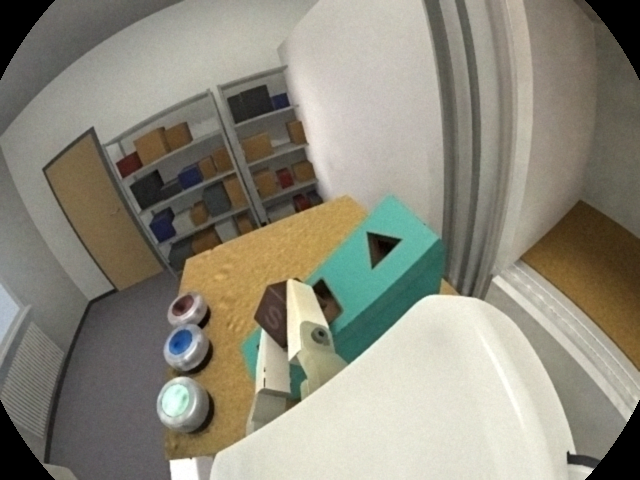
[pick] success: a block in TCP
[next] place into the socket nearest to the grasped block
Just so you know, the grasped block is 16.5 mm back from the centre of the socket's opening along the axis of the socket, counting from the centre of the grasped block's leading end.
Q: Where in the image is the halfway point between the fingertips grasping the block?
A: (286, 301)
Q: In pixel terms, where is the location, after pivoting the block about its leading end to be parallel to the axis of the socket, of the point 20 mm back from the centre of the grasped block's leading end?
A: (284, 302)
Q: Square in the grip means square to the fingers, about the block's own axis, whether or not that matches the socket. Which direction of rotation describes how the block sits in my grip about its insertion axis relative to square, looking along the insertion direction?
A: Counterclockwise
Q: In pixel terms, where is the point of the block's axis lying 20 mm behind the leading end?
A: (286, 313)
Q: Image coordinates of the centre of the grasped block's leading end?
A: (303, 305)
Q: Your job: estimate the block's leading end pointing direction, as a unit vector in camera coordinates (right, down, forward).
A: [0.54, -0.05, 0.84]
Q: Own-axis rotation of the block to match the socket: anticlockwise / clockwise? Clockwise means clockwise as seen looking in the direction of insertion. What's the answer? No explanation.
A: clockwise
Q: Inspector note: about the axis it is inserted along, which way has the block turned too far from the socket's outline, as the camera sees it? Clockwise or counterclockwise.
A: counterclockwise
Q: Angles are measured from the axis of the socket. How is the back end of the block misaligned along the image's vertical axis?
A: Tilted down
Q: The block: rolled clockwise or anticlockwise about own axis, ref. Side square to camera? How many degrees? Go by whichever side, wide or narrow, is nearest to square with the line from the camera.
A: 30 deg anticlockwise
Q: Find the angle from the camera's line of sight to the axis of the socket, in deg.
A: 39
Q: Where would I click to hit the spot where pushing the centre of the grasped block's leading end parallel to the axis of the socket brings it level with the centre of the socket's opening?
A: (317, 308)
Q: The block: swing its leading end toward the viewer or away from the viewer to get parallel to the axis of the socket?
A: toward
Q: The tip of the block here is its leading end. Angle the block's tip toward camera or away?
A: toward
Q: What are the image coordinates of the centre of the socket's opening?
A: (317, 307)
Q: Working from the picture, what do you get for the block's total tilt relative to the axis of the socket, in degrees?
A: 22
